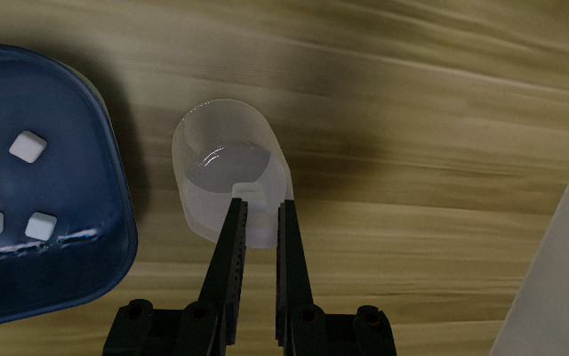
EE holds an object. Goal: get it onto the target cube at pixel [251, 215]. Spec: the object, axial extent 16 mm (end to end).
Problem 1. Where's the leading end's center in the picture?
[262, 221]

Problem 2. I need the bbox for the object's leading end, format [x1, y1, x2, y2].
[247, 210, 278, 232]

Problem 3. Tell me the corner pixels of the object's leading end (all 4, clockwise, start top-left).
[247, 210], [278, 211], [277, 232], [247, 231]

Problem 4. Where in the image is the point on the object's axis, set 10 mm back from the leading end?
[261, 232]

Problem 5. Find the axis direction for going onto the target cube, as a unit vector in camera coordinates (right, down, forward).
[-0.23, -0.37, 0.90]

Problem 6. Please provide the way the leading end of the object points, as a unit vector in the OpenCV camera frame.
[-0.01, -0.41, 0.91]

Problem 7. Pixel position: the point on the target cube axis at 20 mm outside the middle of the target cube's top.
[258, 235]

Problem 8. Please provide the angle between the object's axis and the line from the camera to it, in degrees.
30.6

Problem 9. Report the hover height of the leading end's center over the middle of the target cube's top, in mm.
3.4

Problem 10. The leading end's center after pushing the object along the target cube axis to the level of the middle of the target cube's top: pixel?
[261, 218]

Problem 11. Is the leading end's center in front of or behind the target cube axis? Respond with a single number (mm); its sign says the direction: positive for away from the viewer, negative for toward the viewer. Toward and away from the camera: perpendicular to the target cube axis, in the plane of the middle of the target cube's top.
3.6

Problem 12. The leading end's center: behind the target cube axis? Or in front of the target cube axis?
Behind

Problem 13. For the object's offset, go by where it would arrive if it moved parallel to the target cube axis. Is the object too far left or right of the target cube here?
right

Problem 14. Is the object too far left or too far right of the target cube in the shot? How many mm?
Right, 4.1 mm

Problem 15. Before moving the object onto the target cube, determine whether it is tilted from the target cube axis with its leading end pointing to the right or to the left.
Right

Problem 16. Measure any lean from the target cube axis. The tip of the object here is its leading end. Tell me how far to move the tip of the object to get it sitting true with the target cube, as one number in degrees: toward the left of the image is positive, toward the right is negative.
12.5°
